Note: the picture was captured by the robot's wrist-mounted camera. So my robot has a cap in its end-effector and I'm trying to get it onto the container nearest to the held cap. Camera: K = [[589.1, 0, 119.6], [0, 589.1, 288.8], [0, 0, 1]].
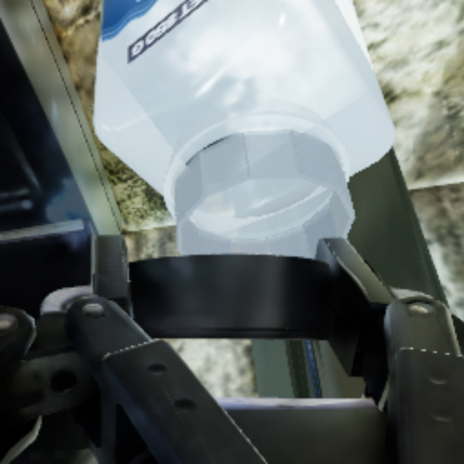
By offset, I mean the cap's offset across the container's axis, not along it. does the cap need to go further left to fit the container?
no
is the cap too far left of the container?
yes
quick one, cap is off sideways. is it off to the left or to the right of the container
to the left
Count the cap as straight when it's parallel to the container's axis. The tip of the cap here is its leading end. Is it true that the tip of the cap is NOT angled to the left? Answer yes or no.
yes
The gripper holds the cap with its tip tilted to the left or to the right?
The tip is tilted to the right.
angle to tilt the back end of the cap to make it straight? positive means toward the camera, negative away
+27°
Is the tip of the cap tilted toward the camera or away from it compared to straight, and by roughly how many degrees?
Toward the camera, 27°
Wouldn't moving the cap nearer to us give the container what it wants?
No
